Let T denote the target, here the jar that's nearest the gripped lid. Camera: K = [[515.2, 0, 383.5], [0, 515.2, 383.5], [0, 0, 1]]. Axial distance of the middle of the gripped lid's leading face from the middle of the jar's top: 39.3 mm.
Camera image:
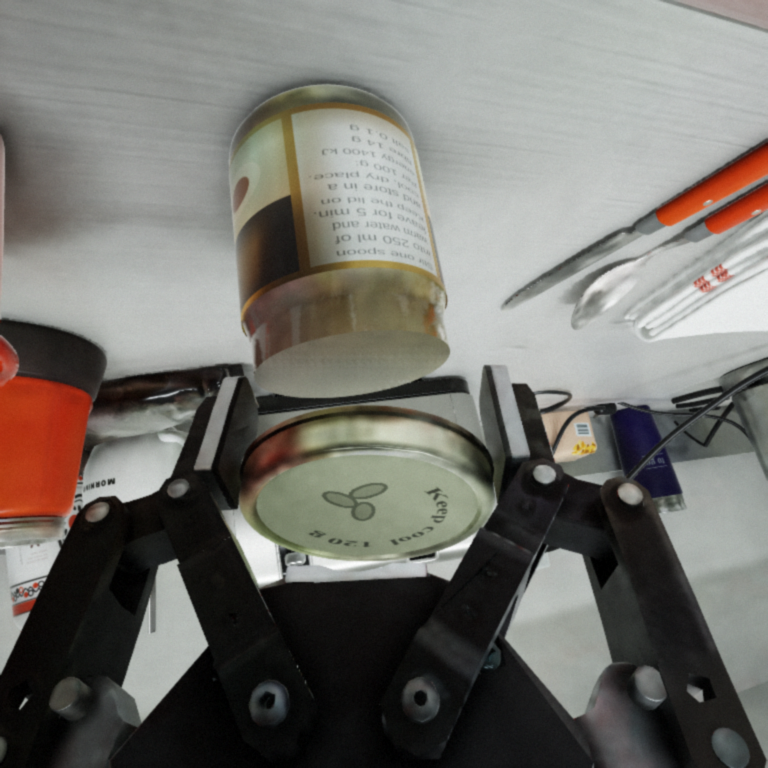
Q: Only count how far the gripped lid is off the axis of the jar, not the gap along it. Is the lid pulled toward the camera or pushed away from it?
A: pulled

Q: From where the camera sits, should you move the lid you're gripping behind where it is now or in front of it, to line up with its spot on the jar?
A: Behind

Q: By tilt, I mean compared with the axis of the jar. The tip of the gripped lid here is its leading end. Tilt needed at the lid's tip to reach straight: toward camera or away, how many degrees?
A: Toward, 24°

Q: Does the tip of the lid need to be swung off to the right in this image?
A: No.

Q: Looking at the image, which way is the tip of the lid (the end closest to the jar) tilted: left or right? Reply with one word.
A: right

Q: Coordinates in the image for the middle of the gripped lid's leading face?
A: (368, 480)

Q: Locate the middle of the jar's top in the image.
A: (353, 369)

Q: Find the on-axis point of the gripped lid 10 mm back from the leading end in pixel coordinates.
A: (367, 510)

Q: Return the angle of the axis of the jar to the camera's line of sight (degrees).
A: 72°

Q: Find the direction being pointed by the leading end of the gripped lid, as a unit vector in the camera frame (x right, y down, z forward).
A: [-0.01, -0.77, 0.64]

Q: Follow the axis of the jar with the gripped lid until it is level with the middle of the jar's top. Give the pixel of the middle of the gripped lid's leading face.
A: (350, 358)

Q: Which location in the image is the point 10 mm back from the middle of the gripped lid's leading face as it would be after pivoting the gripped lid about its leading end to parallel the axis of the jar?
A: (372, 513)
